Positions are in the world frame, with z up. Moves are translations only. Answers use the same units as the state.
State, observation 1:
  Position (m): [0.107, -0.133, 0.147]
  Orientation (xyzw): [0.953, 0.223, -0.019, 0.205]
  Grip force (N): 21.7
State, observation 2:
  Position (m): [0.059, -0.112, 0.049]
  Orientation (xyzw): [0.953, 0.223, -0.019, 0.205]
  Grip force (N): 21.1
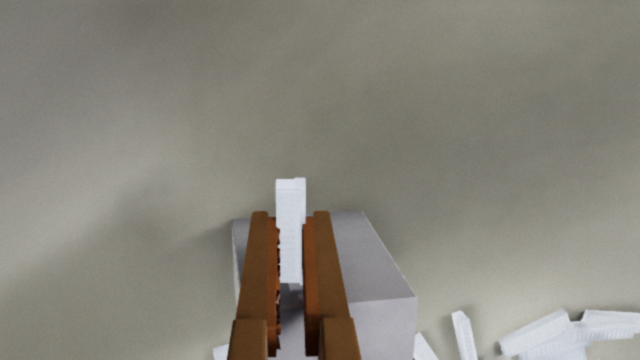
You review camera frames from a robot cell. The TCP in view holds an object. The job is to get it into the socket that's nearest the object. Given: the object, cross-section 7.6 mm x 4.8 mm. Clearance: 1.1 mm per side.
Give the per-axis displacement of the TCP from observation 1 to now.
[-0.048, 0.021, -0.098]
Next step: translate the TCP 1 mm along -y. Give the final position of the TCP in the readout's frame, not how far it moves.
[0.059, -0.113, 0.049]
